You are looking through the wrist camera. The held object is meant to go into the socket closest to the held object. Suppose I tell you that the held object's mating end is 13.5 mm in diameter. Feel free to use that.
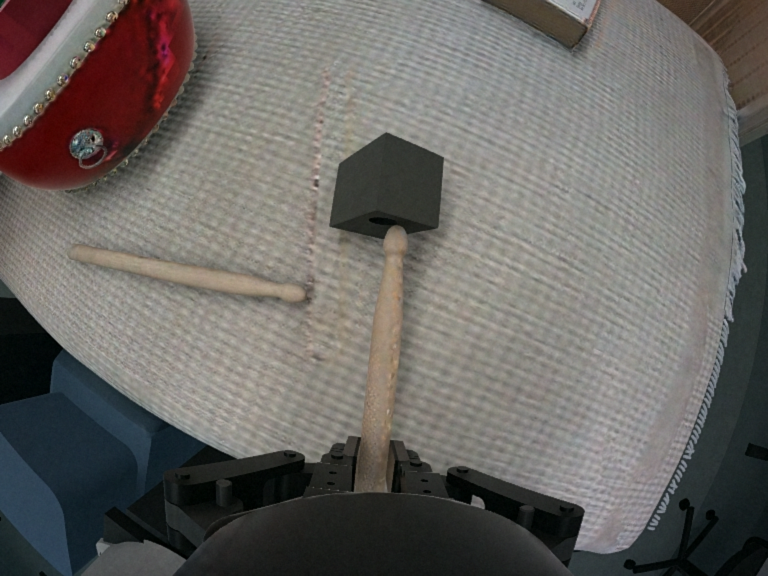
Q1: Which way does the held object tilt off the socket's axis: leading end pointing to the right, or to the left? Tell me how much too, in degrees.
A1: Left, 1°
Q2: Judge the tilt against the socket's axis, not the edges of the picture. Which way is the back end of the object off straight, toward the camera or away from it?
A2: Toward the camera, by 7°.
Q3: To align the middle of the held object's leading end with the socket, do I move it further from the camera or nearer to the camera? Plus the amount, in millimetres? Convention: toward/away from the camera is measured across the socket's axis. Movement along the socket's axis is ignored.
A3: Can't tell exactly from this view: somewhere between 4.0 mm nearer and 6.0 mm further. A closer look or another angle would help.
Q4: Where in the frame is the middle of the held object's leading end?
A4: (397, 226)
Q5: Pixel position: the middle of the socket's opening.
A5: (383, 221)
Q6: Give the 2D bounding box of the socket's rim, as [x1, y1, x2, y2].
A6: [368, 217, 397, 225]
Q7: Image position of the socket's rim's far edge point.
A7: (383, 225)
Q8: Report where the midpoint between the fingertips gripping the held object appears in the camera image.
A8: (373, 460)
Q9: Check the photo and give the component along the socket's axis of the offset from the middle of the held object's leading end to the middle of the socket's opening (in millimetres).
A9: 1.3 mm
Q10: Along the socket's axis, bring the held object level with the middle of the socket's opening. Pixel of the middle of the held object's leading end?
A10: (397, 224)
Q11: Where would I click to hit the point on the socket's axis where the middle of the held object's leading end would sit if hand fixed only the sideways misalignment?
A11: (382, 223)
